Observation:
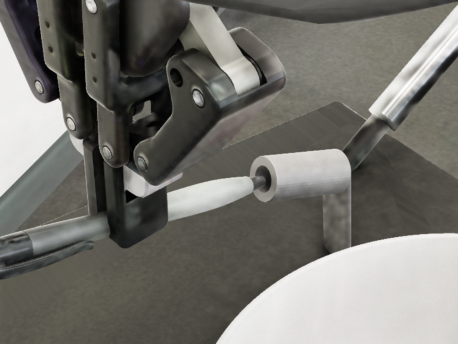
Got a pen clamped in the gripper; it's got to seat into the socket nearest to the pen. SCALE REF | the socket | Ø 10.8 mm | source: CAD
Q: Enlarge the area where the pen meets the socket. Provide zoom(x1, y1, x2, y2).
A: zoom(190, 130, 300, 240)
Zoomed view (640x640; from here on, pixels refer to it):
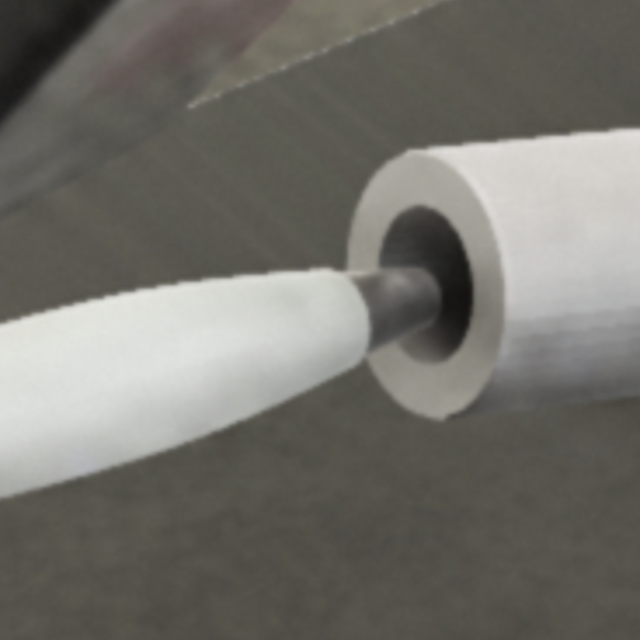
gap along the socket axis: 1.3 mm
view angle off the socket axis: 53.9 degrees
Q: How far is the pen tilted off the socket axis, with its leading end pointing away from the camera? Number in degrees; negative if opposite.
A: +7.7
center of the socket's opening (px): [425, 285]
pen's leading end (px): [423, 295]
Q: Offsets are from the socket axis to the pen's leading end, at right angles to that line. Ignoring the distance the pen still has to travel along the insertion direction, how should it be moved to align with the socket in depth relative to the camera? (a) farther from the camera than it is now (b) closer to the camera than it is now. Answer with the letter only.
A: a
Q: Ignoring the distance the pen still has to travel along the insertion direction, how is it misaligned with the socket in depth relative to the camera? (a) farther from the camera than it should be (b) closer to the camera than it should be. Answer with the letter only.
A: b
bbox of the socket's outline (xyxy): [378, 205, 472, 364]
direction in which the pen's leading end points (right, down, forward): [0.72, -0.19, 0.67]
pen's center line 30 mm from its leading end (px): [97, 385]
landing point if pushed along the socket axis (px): [438, 293]
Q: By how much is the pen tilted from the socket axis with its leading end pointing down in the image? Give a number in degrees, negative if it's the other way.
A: -6.6
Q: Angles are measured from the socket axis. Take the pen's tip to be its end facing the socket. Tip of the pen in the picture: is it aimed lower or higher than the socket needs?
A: higher
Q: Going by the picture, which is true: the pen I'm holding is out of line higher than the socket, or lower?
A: lower
